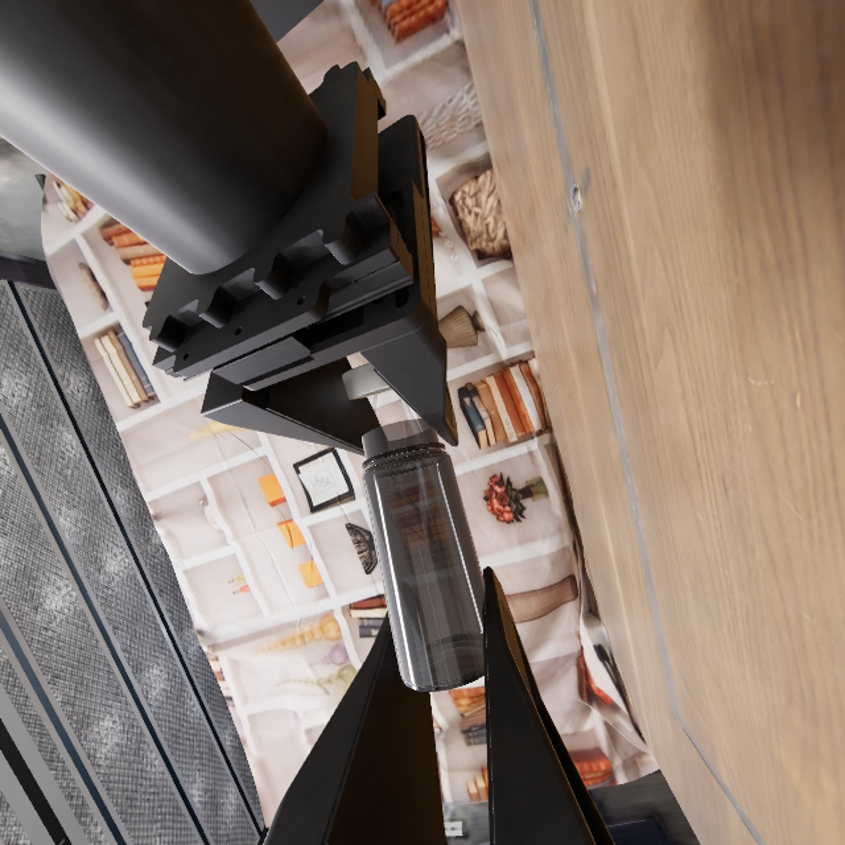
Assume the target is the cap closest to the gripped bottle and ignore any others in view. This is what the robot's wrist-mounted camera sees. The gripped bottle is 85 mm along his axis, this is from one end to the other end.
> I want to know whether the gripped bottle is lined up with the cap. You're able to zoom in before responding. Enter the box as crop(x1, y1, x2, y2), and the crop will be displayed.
crop(170, 270, 670, 770)
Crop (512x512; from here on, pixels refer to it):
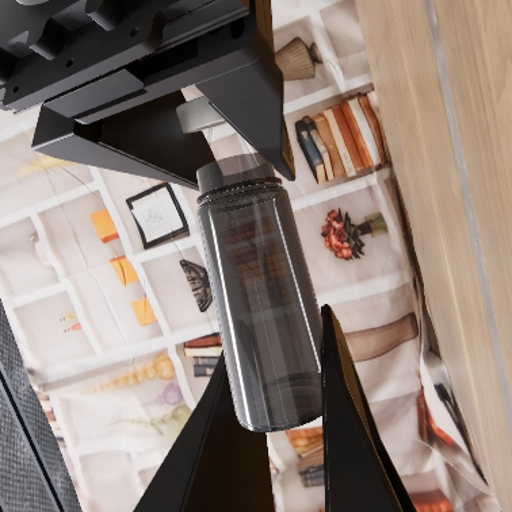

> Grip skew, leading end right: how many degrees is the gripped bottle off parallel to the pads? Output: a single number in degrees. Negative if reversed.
0

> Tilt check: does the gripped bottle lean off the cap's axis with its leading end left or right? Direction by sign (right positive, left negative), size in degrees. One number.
3

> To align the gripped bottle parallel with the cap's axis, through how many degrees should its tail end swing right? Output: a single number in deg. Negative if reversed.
3

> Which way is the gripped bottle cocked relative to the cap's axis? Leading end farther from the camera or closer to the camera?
Farther

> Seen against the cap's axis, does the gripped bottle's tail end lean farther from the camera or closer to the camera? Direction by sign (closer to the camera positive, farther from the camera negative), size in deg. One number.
18
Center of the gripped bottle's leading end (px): [233, 165]
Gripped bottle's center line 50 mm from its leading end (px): [264, 295]
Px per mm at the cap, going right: 2.3
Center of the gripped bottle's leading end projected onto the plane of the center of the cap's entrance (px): [220, 121]
